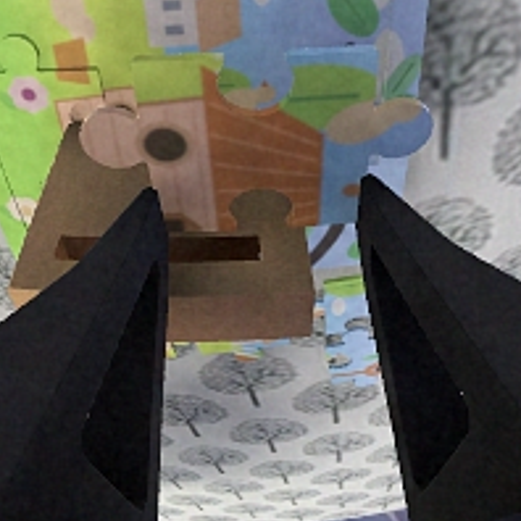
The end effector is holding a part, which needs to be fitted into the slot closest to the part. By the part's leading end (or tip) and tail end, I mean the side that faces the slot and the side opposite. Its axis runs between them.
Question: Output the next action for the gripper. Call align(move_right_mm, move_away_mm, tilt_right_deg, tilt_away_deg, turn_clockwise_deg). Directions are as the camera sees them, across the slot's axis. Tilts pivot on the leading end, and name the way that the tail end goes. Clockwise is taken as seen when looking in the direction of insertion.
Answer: align(-23.5, 5.7, 0, 1, -1)

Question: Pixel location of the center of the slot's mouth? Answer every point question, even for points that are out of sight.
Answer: [155, 249]

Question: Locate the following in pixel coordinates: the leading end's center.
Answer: [261, 226]

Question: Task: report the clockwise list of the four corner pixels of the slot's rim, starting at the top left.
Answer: [60, 235], [259, 235], [261, 260], [53, 259]

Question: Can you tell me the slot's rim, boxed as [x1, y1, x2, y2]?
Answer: [53, 235, 261, 260]

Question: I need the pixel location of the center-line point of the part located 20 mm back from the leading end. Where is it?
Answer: [259, 155]

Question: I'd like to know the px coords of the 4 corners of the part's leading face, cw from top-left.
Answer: [162, 224], [359, 216], [360, 223], [161, 232]

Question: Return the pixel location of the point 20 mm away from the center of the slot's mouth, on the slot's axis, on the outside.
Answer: [142, 187]

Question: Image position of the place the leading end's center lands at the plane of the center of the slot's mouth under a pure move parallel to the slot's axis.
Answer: [262, 257]
